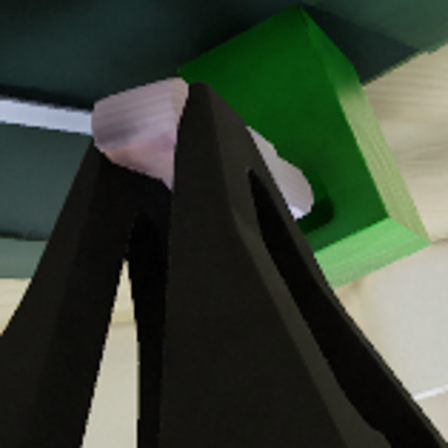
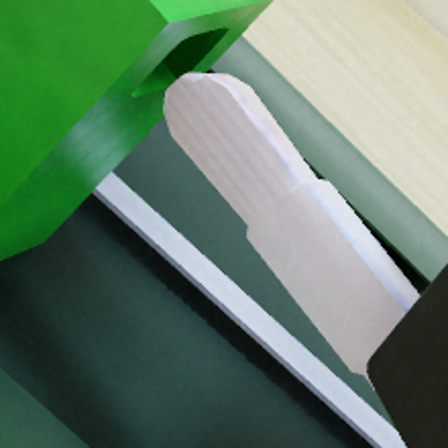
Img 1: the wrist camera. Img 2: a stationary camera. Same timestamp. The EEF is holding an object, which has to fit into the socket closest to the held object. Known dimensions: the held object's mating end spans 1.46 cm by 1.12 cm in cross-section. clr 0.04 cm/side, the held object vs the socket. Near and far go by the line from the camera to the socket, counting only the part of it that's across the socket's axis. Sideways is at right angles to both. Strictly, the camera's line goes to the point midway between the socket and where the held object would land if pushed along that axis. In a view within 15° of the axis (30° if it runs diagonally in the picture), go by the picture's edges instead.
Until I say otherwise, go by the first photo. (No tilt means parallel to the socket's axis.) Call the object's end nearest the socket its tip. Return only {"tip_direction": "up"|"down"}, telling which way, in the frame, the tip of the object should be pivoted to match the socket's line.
{"tip_direction": "up"}

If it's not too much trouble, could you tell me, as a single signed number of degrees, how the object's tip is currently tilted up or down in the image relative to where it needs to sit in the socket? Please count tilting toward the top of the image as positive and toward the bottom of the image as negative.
-2.2°

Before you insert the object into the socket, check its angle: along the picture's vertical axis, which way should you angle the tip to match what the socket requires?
Up

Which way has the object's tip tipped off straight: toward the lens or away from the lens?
Toward the lens, by 1.6°.

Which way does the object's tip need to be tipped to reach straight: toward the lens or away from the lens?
Away from the lens, by 1.6°.

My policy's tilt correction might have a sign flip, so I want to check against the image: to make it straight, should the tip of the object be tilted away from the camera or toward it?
The tip should be tilted away from the camera.

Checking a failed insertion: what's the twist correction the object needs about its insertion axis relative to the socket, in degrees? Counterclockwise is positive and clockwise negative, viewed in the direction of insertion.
12.7°

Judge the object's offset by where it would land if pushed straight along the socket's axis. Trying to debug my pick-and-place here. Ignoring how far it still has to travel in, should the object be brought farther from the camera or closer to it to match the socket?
Closer

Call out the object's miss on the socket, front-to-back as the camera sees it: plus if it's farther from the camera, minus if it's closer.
+2.2 mm

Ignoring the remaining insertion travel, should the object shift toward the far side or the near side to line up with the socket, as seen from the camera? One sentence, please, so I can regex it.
It should shift toward the near side.
